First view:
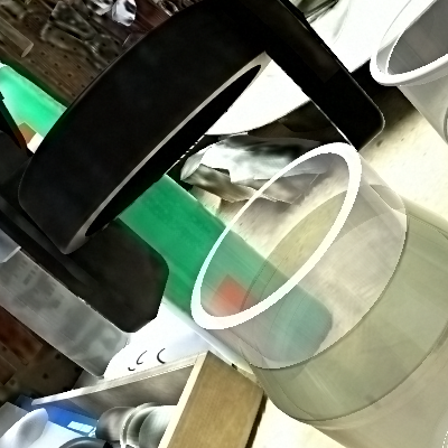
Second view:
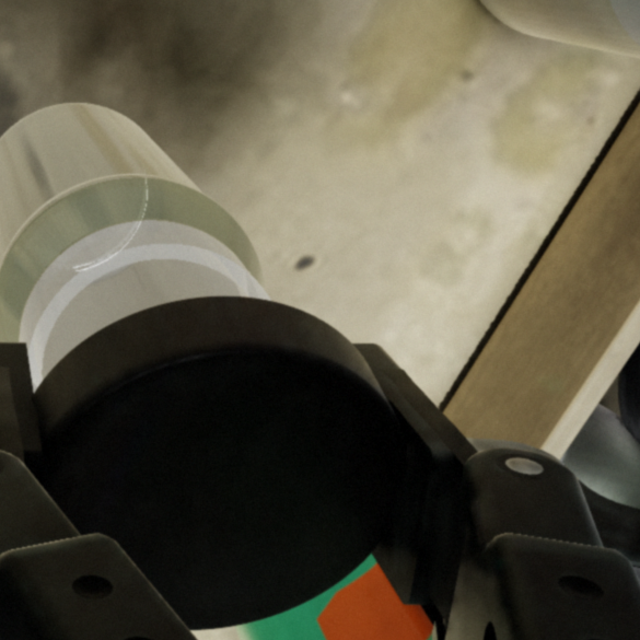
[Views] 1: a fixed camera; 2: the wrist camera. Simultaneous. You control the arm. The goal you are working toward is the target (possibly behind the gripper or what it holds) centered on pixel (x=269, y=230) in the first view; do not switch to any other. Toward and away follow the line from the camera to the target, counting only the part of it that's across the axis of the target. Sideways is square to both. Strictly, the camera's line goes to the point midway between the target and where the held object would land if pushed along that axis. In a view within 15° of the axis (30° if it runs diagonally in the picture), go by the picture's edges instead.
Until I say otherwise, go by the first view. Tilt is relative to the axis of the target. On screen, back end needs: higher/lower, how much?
Lower, 5°
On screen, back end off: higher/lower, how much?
Higher, 5°
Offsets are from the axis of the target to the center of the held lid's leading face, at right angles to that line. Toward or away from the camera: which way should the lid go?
Toward the camera
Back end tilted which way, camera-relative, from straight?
Away from the camera.
